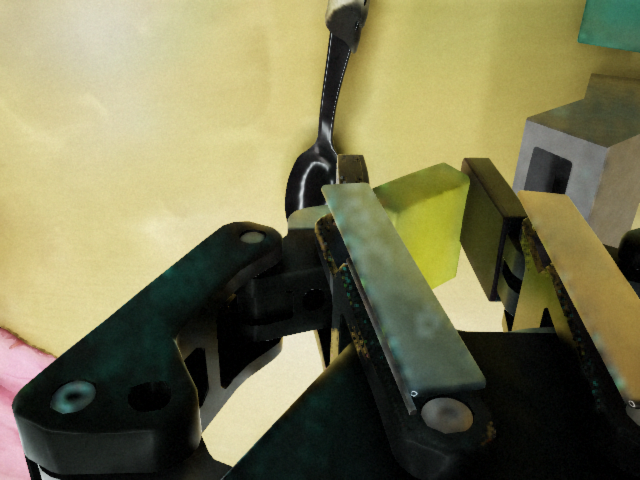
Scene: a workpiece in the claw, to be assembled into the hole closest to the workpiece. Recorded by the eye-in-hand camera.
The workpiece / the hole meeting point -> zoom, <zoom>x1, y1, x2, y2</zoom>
<zoom>330, 30, 640, 340</zoom>
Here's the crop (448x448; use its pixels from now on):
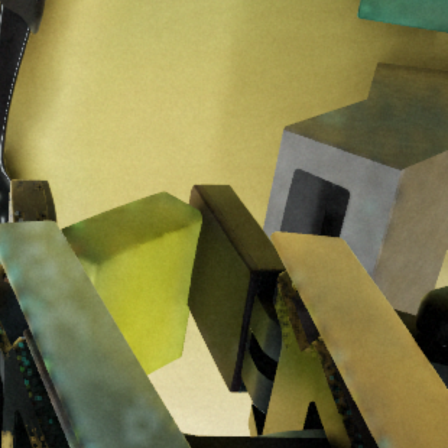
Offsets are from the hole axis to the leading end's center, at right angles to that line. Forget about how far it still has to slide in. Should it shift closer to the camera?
No
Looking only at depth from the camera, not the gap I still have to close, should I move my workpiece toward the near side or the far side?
Toward the far side.
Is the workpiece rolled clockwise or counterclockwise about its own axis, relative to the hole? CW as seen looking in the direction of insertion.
clockwise
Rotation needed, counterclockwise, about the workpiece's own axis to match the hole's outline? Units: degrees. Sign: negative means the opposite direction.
2
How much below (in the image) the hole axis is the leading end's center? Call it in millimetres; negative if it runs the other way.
-6.5
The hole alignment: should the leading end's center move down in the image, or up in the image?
down
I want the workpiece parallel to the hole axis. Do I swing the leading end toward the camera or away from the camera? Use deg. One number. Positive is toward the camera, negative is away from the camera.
-1
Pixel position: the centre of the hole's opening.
(304, 251)
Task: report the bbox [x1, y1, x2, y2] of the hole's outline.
[263, 166, 351, 331]
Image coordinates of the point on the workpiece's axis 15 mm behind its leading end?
(119, 300)
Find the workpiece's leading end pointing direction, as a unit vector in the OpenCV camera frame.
[0.78, -0.34, 0.52]
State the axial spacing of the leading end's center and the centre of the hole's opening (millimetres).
43.3 mm
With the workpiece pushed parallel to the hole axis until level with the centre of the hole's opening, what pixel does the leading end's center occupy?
(308, 216)
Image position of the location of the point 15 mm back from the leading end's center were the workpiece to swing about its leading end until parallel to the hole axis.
(119, 298)
